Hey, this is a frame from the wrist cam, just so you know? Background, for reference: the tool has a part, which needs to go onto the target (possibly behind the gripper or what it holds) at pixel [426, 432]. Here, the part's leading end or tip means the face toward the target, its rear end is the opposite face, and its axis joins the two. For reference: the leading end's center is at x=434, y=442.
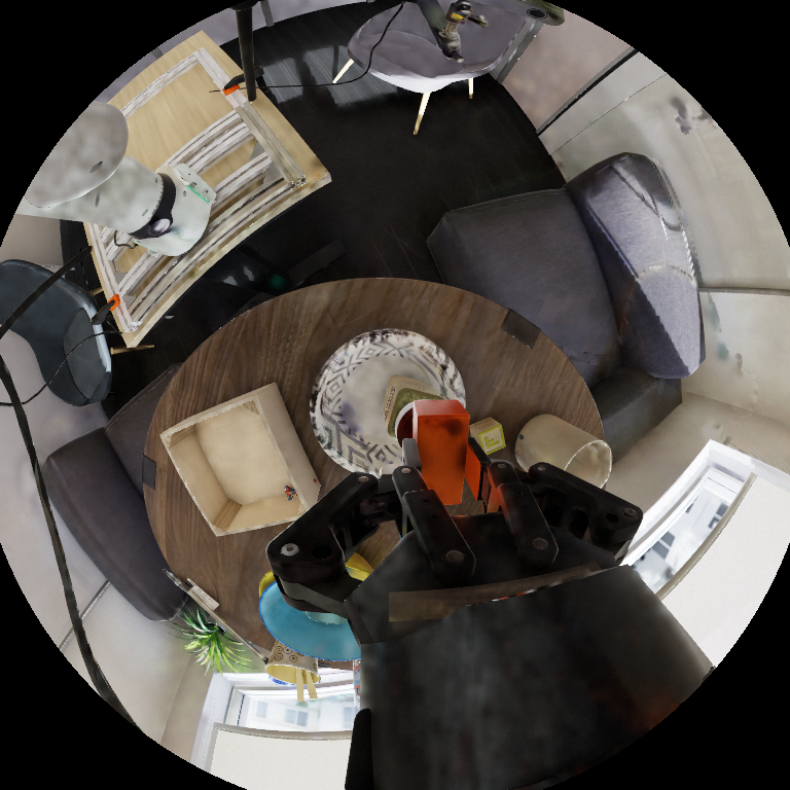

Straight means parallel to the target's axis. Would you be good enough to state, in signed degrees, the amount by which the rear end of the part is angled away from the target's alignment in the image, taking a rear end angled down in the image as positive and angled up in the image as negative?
+3°
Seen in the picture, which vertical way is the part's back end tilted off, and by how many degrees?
Down, 3°
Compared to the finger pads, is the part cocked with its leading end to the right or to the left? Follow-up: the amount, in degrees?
Right, 1 deg
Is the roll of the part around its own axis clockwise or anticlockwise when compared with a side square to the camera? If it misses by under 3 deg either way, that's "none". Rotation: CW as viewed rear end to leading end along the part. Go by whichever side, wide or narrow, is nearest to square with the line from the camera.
Clockwise
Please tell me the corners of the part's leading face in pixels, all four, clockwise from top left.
x=413, y=399, x=458, y=399, x=452, y=480, x=412, y=481
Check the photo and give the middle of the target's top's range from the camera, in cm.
21.0 cm
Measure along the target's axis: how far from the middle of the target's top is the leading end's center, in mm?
20.7 mm
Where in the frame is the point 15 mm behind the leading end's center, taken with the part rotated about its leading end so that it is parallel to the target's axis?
x=440, y=452
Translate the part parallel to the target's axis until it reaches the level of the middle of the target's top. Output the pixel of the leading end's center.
x=427, y=432
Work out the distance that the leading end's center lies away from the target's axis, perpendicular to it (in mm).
0.7 mm
